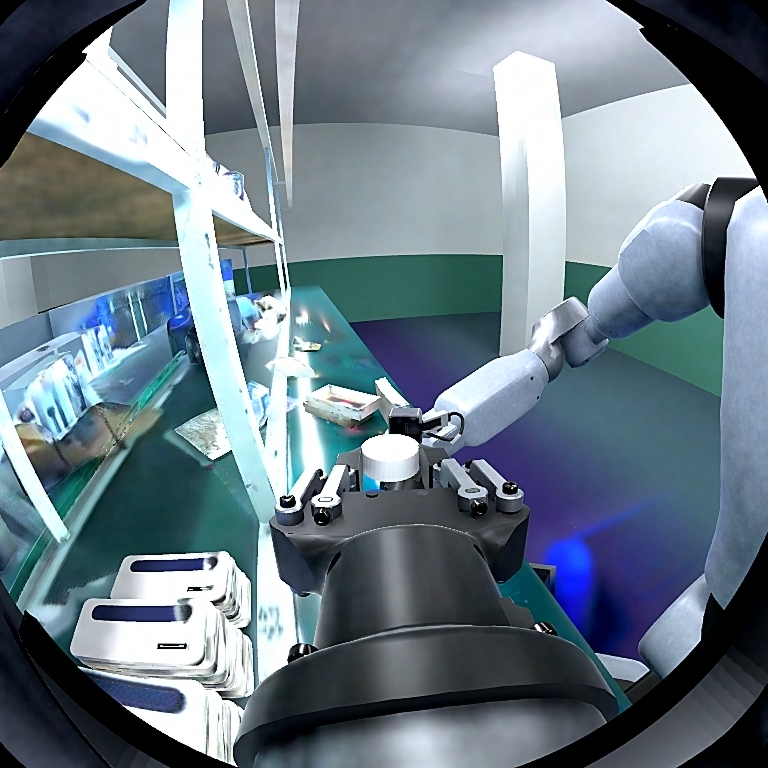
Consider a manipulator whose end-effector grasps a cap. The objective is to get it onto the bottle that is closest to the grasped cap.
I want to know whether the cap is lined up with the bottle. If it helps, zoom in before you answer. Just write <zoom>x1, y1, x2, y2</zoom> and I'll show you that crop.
<zoom>300, 390, 440, 530</zoom>
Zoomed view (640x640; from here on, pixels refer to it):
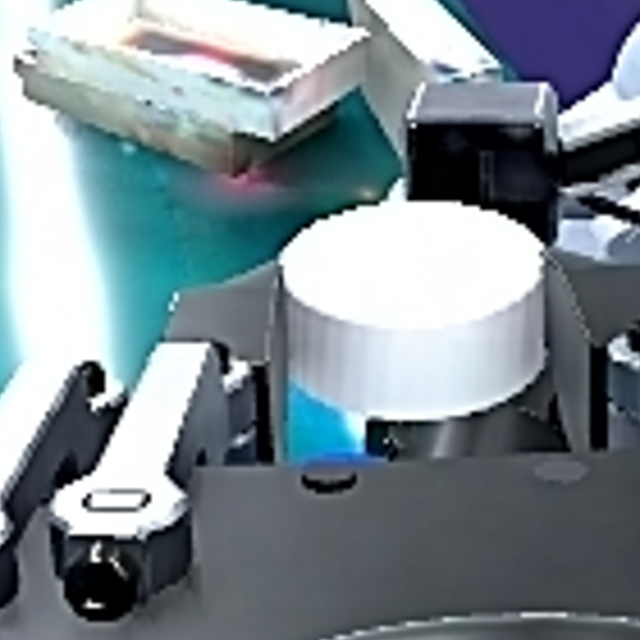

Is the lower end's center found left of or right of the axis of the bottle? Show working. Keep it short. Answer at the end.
Lower end at (415, 351), bottle at (340, 515)
Gap along the axis ≈ 24.4 mm
Pushed straight on, it lands at (419, 484)
Its miss has a component of 81.1 px right
Scale that way ≈ 6.85 px/mm
Offset = 81.1 / 6.85 = 11.8 mm
Answer: Right

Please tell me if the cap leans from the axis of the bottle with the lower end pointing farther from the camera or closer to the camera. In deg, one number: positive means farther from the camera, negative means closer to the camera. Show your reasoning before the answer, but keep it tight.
Lower end at (415, 351)
10 mm back along its center line: (413, 288)
If it were straight, that would be at (413, 291)
The difference has a component of 3.2 px farther from the camera
At about 3.93 px/mm, that's 3.2 / 3.93 = 0.8 mm
Its top leans asin(0.8 / 10) = 5° that way, so its lower end points closer to the camera
Answer: -5

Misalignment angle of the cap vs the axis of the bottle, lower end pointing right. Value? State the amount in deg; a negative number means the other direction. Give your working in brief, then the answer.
Lower end at (415, 351)
10 mm back along its center line: (413, 288)
If it were straight, that would be at (413, 291)
The difference has a component of 0.4 px right
At about 7.29 px/mm, that's 0.4 / 7.29 = 0.1 mm
Its top leans asin(0.1 / 10) = 1° that way, so its lower end points left
Answer: -1

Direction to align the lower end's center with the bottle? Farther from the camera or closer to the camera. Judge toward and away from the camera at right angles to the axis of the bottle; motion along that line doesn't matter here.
Closer

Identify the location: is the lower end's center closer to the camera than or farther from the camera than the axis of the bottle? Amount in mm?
Farther, 6.1 mm

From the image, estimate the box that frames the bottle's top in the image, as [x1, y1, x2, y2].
[236, 451, 444, 585]

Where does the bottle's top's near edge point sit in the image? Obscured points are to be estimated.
(341, 585)

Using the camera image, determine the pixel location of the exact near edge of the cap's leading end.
(422, 421)

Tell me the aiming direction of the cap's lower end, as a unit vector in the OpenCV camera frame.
[0.03, 0.96, 0.29]
